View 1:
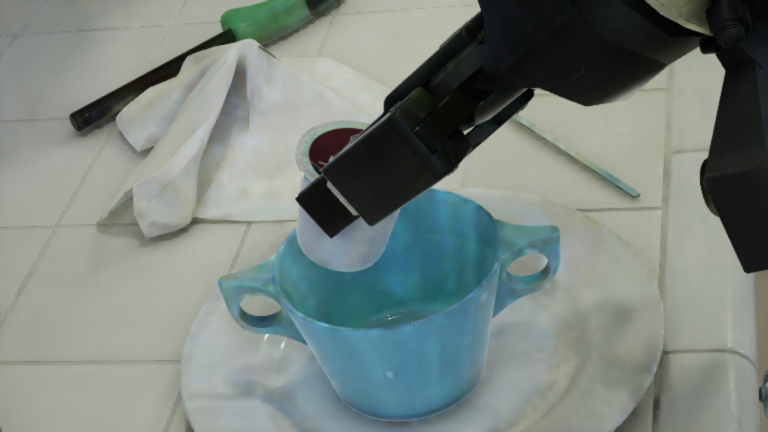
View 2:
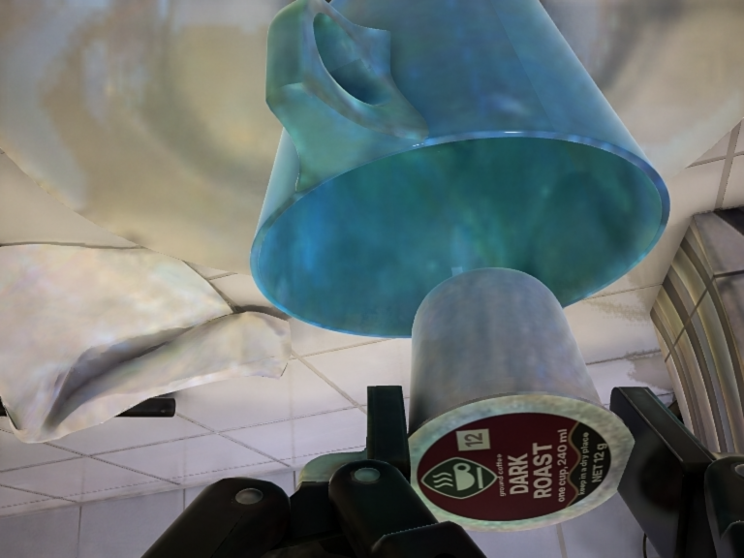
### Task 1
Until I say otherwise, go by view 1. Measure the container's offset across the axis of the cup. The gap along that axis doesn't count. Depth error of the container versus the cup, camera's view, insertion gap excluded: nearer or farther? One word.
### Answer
farther

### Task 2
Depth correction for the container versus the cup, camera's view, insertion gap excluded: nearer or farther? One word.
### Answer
nearer

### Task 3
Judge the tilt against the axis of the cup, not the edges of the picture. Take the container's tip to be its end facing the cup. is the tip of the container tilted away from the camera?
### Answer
yes

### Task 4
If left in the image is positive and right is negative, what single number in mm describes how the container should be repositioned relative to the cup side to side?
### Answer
-18 mm

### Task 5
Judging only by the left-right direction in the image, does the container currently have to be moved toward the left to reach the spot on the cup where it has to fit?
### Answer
No

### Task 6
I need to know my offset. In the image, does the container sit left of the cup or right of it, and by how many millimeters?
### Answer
Left of it, 18 mm

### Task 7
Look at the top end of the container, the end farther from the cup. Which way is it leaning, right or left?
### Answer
Right

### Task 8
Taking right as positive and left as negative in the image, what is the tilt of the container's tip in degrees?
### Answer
-19.6°

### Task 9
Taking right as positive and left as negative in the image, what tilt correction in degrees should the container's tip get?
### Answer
19.6°
